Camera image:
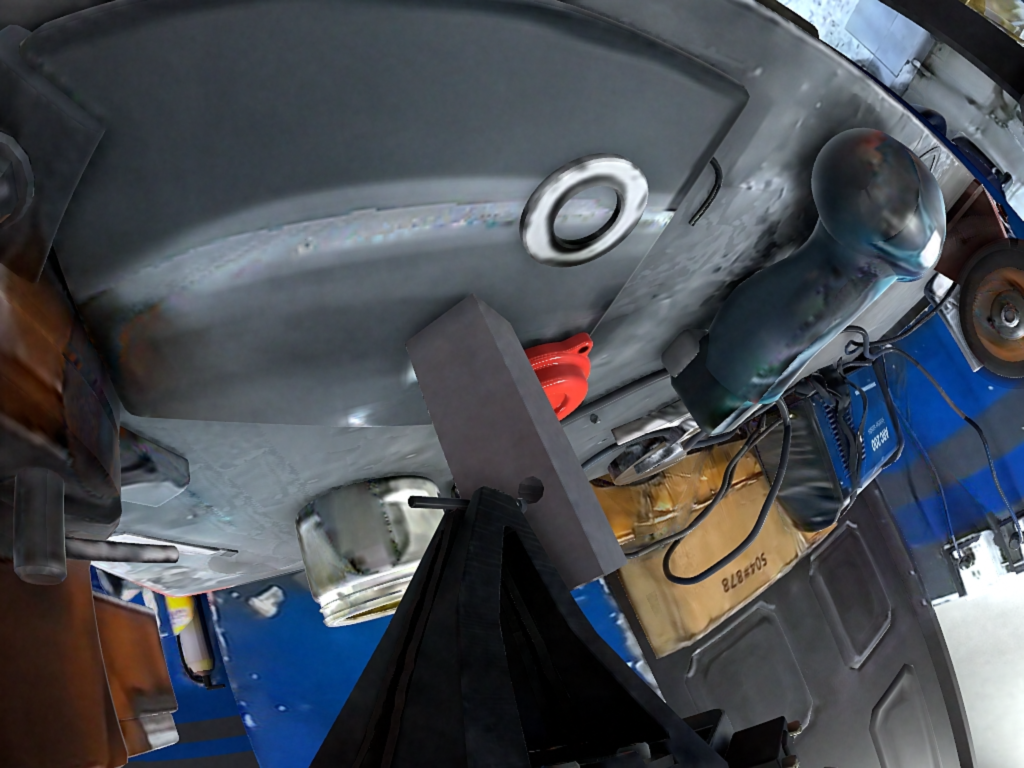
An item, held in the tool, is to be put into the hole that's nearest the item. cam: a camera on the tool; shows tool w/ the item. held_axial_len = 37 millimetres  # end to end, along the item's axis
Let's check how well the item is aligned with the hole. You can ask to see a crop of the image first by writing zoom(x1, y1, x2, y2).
zoom(420, 420, 560, 560)
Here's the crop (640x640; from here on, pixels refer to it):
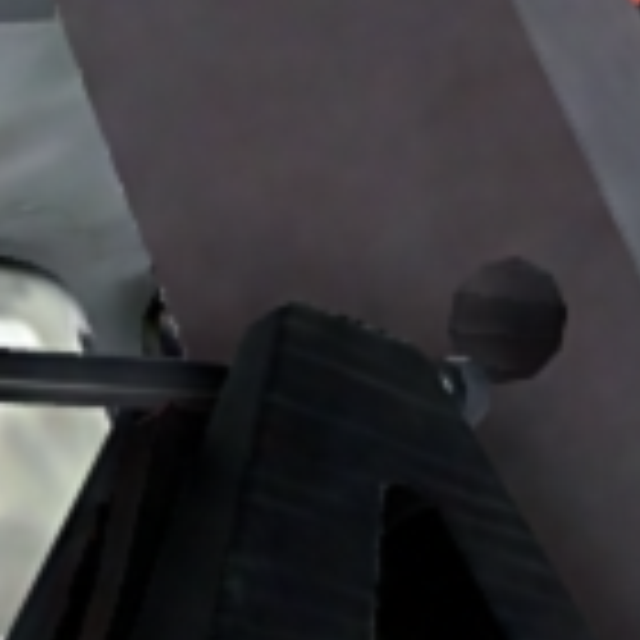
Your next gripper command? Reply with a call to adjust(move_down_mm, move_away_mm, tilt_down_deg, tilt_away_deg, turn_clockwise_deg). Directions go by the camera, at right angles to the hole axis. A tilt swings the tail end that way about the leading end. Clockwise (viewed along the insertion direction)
adjust(-4.4, -1.2, -1, -12, 0)
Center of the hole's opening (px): (507, 320)
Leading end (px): (465, 394)
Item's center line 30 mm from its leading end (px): (73, 380)
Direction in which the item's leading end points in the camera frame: [0.62, 0.22, 0.75]
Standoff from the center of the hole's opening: 0.2 cm
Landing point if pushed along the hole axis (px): (482, 394)
